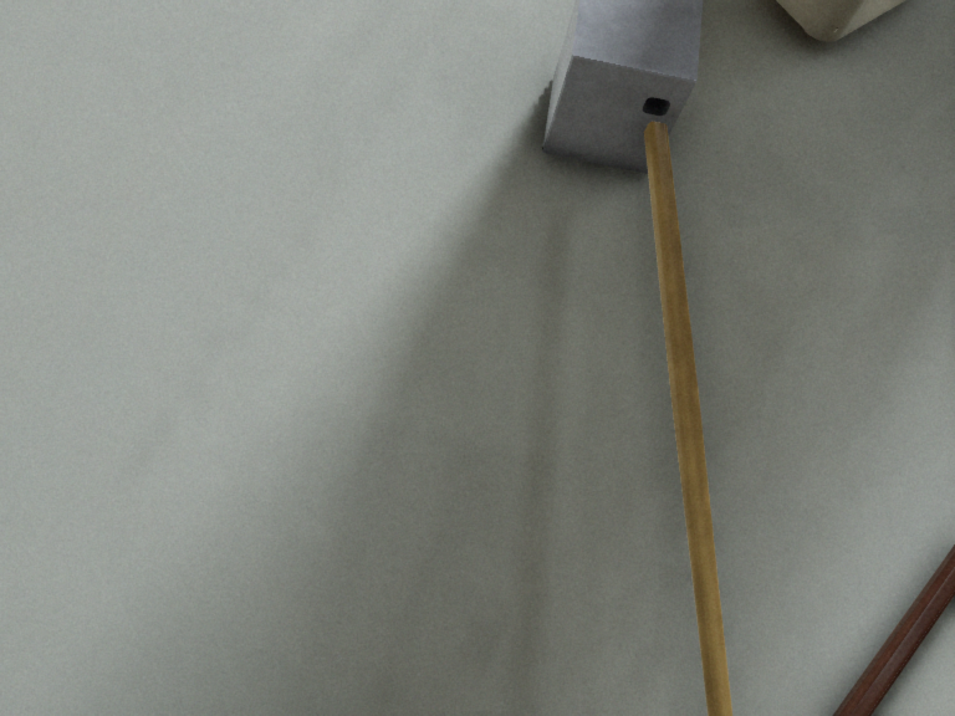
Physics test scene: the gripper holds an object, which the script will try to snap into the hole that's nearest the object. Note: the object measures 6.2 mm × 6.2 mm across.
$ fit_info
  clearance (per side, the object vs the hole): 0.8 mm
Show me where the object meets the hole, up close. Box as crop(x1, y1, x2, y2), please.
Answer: crop(580, 60, 710, 190)
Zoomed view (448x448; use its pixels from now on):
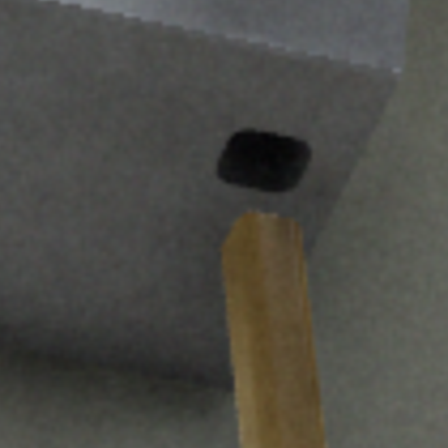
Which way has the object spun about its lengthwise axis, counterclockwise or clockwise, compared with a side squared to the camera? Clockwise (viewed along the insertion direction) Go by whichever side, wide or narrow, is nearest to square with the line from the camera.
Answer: Clockwise
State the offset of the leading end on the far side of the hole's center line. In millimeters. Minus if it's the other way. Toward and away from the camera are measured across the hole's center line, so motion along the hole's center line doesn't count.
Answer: -0.5
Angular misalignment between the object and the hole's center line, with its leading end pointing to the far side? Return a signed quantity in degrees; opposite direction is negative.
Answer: 4.5
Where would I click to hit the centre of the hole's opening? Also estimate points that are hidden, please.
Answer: (263, 161)
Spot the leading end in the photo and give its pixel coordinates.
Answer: (260, 233)
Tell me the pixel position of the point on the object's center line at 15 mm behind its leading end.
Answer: (274, 362)
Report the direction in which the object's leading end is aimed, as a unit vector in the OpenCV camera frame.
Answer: [0.01, -0.88, 0.48]
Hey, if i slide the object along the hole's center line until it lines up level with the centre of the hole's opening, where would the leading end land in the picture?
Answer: (267, 157)
